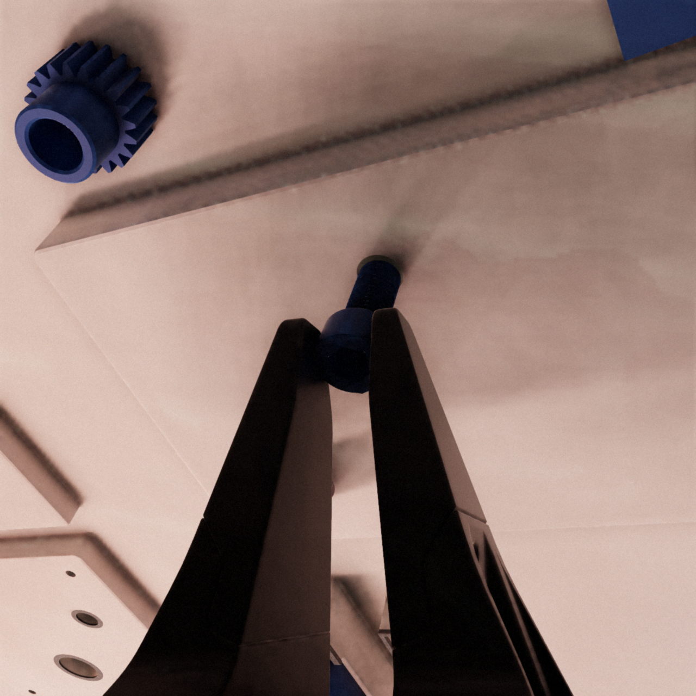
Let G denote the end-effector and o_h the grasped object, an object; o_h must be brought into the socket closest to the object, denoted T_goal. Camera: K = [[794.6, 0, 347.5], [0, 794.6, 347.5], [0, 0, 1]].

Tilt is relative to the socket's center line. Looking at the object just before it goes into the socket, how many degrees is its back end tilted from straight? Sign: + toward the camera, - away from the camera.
+5°
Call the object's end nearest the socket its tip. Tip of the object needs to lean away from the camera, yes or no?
No
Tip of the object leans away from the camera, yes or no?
Yes
